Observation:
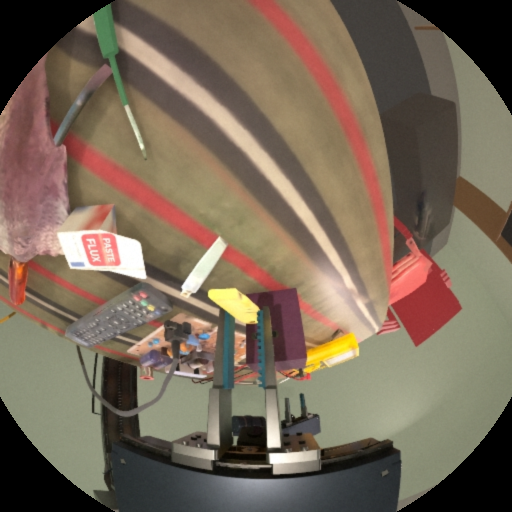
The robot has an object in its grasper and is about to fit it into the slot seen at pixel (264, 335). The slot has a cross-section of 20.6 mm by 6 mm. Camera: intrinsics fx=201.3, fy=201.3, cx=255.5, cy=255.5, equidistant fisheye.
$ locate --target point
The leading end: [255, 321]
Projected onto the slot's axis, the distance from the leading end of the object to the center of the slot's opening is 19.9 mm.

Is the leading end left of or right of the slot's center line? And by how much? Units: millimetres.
3.4 mm left
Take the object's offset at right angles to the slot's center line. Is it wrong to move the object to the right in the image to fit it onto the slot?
No
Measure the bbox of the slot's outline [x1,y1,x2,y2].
[253, 331, 276, 339]
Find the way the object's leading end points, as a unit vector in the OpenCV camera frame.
[0.15, 0.44, 0.88]
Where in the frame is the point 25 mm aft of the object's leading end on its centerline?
[249, 316]
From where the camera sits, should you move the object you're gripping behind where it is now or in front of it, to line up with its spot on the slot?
In front
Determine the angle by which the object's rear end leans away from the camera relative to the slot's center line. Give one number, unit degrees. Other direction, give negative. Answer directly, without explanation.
-16
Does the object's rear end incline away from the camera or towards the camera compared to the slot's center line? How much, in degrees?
16° towards
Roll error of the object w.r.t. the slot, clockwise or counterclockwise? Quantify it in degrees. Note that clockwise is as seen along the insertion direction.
1° clockwise
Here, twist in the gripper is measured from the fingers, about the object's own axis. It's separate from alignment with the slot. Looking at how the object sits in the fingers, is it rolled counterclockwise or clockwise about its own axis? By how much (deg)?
1° counterclockwise
